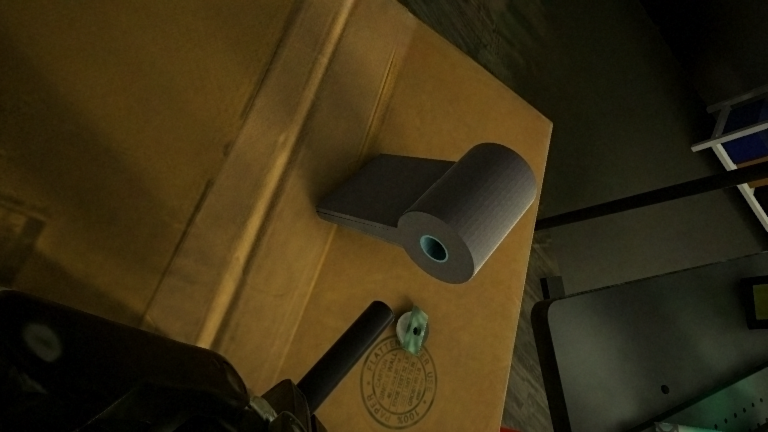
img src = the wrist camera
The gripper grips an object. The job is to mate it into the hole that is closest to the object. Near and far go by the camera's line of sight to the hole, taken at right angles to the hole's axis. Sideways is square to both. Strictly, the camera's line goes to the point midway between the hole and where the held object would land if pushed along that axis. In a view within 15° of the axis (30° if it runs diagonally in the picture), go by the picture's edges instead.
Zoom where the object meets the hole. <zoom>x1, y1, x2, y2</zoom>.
<zoom>280, 220, 470, 410</zoom>
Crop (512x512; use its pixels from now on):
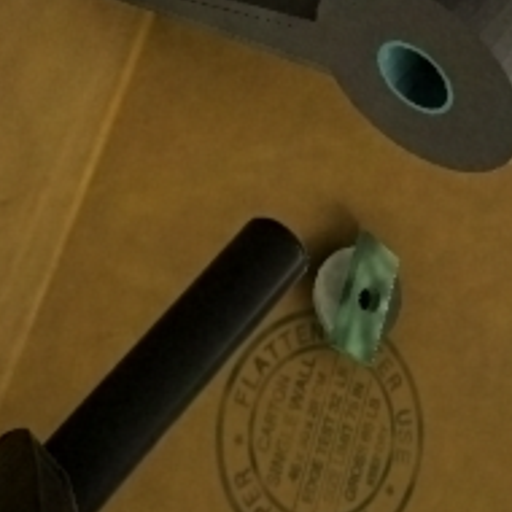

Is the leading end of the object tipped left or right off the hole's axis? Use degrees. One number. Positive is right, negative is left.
-1

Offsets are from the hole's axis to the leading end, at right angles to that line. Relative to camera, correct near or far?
Far

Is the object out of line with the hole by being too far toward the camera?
Yes

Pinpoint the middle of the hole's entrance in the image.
(414, 78)

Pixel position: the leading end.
(283, 239)

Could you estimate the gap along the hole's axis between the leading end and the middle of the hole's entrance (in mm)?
37.2

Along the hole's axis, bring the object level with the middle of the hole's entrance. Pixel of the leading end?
(430, 76)

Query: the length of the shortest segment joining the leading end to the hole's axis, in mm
3.8
